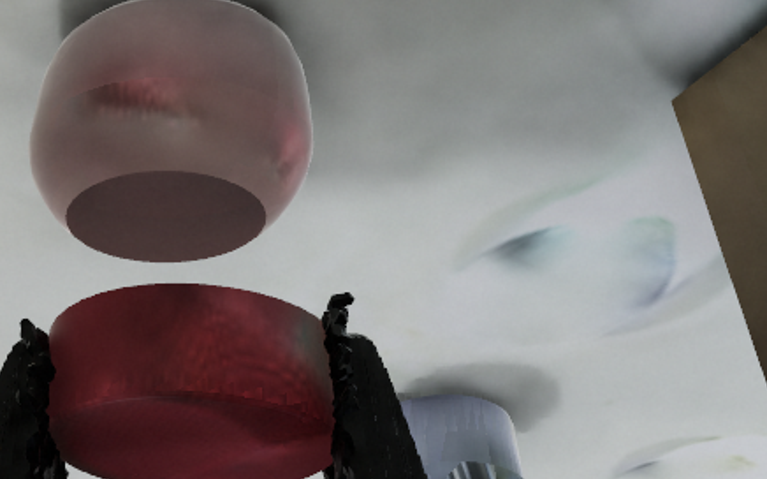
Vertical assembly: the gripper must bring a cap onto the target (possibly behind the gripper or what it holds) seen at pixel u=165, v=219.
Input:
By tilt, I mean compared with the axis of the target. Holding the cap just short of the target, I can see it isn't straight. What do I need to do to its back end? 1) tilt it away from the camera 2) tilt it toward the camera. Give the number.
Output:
2

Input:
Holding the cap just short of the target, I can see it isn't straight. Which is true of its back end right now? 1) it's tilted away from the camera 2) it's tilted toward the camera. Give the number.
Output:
1

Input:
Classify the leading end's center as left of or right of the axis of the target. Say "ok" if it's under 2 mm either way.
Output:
Right

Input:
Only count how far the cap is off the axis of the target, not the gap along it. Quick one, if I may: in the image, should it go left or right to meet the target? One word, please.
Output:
left

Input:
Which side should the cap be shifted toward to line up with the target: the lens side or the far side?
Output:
the far side

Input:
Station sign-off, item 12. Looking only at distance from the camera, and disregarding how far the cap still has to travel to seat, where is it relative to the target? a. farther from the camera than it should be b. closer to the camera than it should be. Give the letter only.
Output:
b
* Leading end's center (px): [191, 345]
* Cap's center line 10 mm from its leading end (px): [189, 422]
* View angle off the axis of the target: 50.8°
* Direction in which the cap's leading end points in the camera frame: [0.05, -0.87, 0.49]
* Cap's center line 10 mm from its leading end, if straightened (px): [189, 419]
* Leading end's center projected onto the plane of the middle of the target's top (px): [195, 193]
